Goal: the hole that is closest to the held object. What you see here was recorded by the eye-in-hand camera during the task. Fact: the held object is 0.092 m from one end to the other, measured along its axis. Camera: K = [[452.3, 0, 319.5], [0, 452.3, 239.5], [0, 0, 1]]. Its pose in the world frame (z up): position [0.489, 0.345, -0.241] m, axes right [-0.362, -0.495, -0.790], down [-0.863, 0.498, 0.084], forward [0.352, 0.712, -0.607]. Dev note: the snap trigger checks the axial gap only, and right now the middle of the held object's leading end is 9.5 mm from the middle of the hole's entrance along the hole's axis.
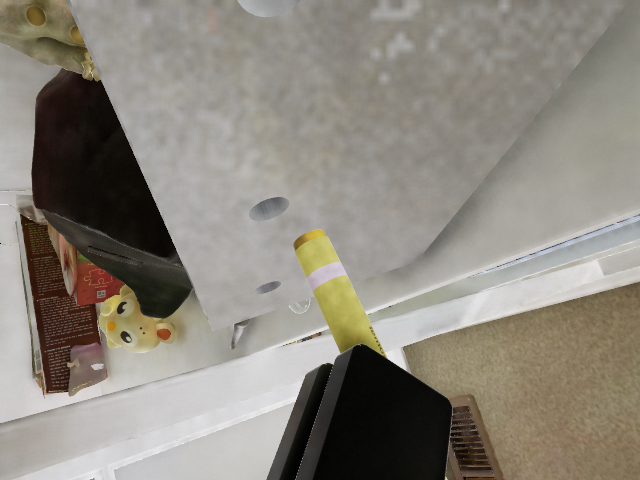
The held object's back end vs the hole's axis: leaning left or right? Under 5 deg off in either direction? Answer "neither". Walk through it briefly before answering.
Leading end at (308, 237)
20 mm back along its center line: (348, 324)
If it were straight, that would be at (344, 325)
The difference has a component of 5.2 px right
At about 5.1 px/mm, that's 5.2 / 5.1 = 1.0 mm
Its back end leans asin(1.0 / 20) = 3° that way, so its leading end points left
Answer: neither
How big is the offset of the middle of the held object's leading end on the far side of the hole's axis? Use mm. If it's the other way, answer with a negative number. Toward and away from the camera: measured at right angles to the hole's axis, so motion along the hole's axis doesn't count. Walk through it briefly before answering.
Leading end at (308, 237), hole at (269, 209)
Gap along the axis ≈ 9.5 mm
Pushed straight in, it lands at (292, 200)
Its miss has a component of 0.0 px to the near side
Scale that way ≈ 2.06 px/mm
Offset = 0.0 / 2.06 = 0.0 mm
Answer: 0.0
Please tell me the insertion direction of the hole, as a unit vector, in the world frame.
[1.00, 0.00, 0.00]
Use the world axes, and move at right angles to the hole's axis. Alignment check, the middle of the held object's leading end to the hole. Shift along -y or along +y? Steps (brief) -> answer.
Move right ≈ -5.5 mm, along [0.00, -0.61, -0.80]
Move to the far side ≈ 0.0 mm, along [0.00, 0.80, -0.61]
y: -5.5 × -0.61 + 0.0 × 0.8 = 3.4 mm
Answer: +y
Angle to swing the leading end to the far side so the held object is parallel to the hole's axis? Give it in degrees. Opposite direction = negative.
2
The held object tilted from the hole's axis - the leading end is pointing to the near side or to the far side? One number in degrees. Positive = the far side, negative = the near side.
-2
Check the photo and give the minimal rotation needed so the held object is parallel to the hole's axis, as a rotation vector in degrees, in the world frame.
[0, 3, 0]
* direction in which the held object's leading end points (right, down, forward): [-0.41, -0.85, 0.32]
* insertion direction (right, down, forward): [-0.36, -0.86, 0.35]
